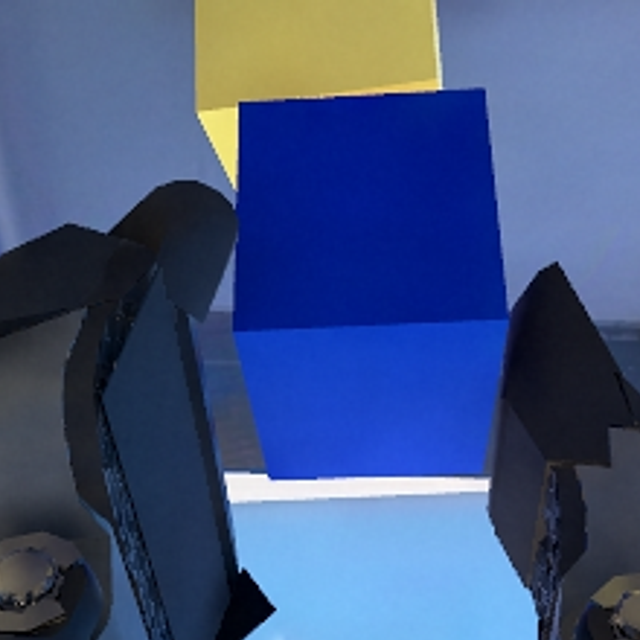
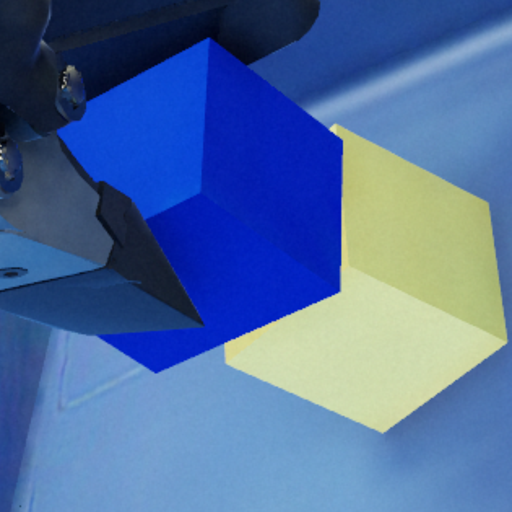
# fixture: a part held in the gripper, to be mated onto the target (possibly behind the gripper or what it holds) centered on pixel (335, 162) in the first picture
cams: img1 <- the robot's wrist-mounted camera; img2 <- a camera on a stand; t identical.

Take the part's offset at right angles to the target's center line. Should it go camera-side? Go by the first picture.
Yes.
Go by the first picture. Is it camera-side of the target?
No.
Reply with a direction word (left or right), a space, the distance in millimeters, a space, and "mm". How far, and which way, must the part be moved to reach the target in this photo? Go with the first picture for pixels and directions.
left 3.5 mm
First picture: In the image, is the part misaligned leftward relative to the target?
No
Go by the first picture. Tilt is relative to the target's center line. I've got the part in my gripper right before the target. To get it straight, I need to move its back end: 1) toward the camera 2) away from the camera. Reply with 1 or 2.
2
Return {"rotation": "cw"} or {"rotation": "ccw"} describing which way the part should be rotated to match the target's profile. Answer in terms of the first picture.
{"rotation": "ccw"}
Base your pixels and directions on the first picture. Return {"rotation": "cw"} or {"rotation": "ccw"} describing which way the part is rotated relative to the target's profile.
{"rotation": "cw"}
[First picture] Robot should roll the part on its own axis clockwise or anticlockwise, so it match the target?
anticlockwise
